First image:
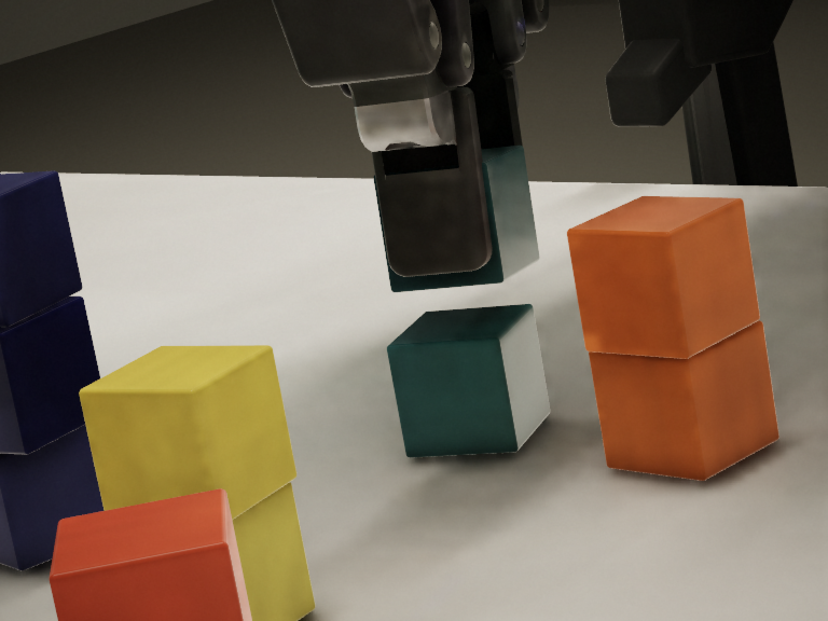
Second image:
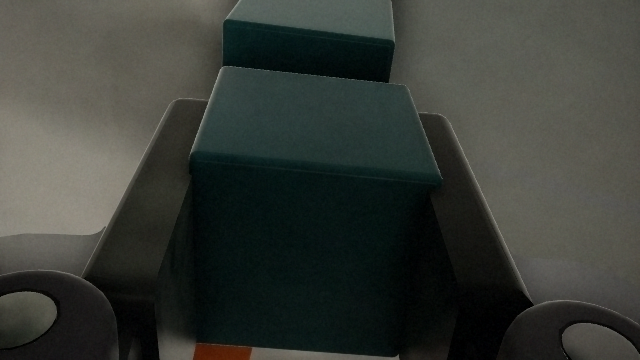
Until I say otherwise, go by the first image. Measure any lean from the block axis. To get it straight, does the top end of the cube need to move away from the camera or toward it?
Toward

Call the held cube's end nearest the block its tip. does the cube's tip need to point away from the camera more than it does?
yes

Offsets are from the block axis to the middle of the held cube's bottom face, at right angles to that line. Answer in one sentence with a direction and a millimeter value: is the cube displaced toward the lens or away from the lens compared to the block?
It is displaced 0.9 mm away from the lens.

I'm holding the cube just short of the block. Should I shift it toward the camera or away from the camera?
I should shift it toward the camera.

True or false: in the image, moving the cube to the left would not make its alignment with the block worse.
True
